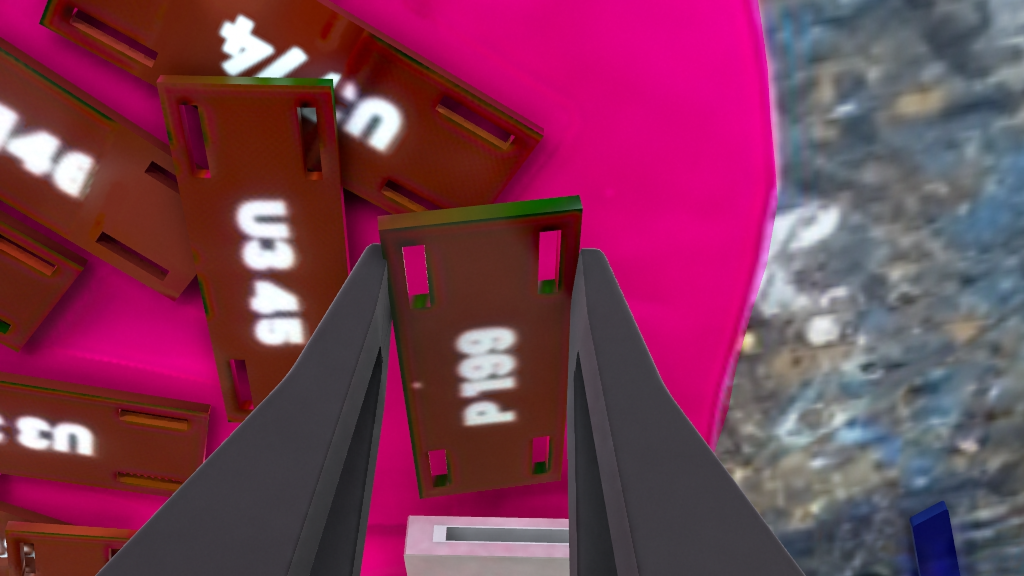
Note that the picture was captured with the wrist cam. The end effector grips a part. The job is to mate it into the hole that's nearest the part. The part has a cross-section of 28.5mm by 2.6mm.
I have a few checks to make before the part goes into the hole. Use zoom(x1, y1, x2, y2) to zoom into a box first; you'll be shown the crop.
zoom(270, 76, 770, 576)
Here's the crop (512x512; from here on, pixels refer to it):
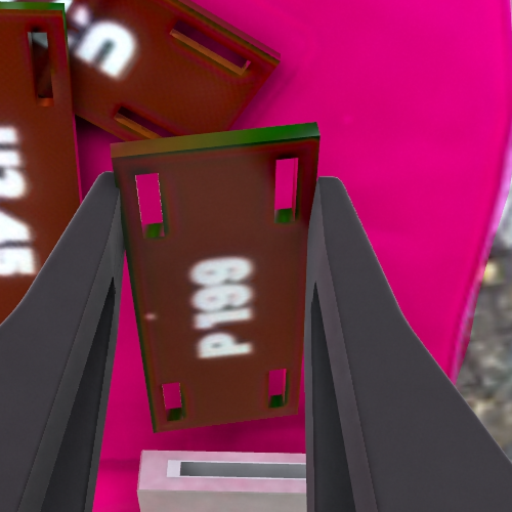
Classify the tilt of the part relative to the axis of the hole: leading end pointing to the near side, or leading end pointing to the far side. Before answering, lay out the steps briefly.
If it were straight, the part would be seen about 31° from end-on
It's seen about 28° from end-on
Its back end leans 31 - 28 = 3° to the near side, so its leading end points to the far side
Answer: Far side
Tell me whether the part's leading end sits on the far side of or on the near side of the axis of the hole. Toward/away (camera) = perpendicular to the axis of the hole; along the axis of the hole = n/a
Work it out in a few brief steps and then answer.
Leading end at x=225, y=417, hole at x=250, y=470
Gap along the axis ≈ 18.0 mm
Pushed straight in, it lands at x=227, y=463
Its miss has a component of 7.5 px to the far side
Scale that way ≈ 4.32 px/mm
Offset = 7.5 / 4.32 = 1.7 mm
Answer: Far side
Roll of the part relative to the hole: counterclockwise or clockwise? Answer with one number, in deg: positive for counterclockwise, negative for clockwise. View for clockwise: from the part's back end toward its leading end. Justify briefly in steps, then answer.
Across its leading end, its midline runs from x=152, y=427 to x=296, y=408
Matched to the hole, that would run from x=152, y=415 to x=297, y=419
So it's rolled about 10° counterclockwise
Answer: 10
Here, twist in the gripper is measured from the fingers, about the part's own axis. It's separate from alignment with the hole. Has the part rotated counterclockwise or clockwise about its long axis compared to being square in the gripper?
Counterclockwise
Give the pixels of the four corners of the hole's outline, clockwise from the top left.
x=180, y=461, x=320, y=464, x=320, y=478, x=179, y=475
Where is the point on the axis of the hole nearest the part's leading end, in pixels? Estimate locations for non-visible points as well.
x=249, y=424
